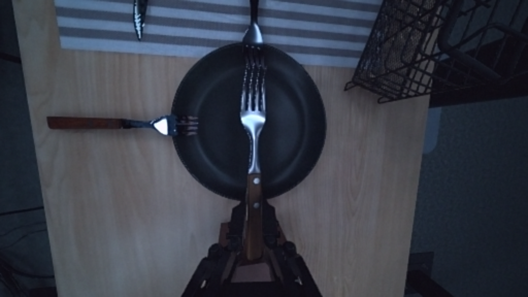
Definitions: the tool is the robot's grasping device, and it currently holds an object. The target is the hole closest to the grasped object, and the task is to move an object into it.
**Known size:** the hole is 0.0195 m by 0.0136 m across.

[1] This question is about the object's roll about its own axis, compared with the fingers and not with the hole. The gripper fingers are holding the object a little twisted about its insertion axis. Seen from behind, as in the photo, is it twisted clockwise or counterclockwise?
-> Counterclockwise
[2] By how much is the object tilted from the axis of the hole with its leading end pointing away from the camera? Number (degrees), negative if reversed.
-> 0.5
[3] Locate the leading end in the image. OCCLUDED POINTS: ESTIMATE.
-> (253, 255)
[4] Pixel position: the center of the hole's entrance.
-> (255, 254)
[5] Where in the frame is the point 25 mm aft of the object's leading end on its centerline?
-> (253, 235)
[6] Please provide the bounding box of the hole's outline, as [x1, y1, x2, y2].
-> [246, 249, 263, 260]
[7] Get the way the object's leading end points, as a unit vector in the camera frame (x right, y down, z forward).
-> [-0.01, 0.99, 0.12]
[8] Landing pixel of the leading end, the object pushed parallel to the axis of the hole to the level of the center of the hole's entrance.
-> (253, 256)
